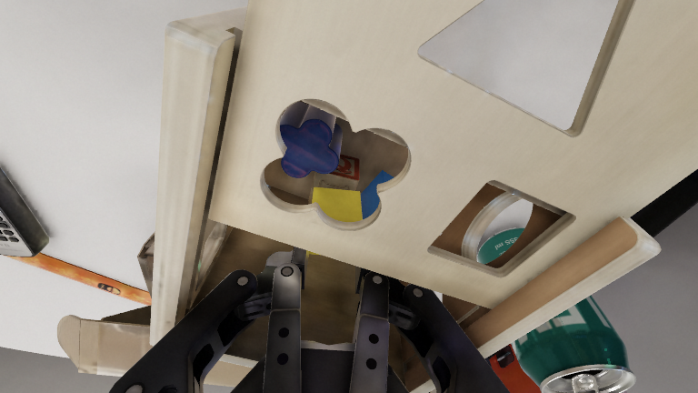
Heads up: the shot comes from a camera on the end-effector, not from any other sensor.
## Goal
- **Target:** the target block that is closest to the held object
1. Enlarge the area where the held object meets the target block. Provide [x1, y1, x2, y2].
[280, 150, 380, 250]
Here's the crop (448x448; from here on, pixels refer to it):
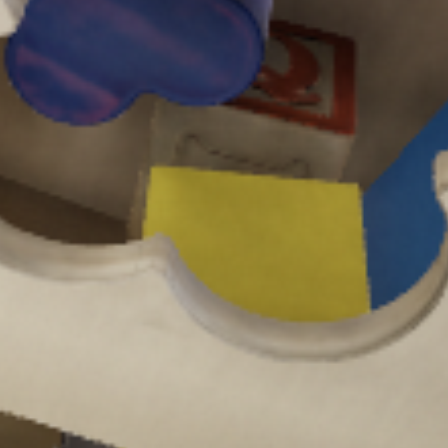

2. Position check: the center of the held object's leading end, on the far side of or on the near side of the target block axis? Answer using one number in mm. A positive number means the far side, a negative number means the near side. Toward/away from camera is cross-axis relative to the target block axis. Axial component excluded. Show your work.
Leading end at (245, 251), target block at (235, 192)
Gap along the axis ≈ 9.6 mm
Pushed straight on, it lands at (249, 212)
Its miss has a component of 18.5 px to the far side
Scale that way ≈ 5.17 px/mm
Offset = 18.5 / 5.17 = 3.6 mm
Final answer: 3.6

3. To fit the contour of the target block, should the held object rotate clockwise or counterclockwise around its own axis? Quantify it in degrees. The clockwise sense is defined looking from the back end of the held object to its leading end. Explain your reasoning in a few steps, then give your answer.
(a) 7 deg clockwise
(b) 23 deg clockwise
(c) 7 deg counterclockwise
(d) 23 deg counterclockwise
Across its leading end, its midline runs from (144, 242) to (343, 260)
Matched to the target block, that would run from (146, 233) to (341, 268)
So it's rolled about 7° counterclockwise
Final answer: a

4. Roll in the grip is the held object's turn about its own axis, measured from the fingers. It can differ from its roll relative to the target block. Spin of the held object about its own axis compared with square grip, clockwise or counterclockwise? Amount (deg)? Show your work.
Across its leading end, its midline runs from (144, 242) to (343, 260)
Square in the fingers, that would run from (144, 244) to (343, 258)
So it's rolled about 2° clockwise
Final answer: 2 deg clockwise

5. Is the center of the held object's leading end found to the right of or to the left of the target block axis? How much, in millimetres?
2.5 mm right

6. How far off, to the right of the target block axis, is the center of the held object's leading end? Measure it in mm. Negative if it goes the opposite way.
2.5
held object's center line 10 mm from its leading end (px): (243, 297)
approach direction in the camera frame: [0.03, -0.60, 0.80]
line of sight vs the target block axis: 36 deg
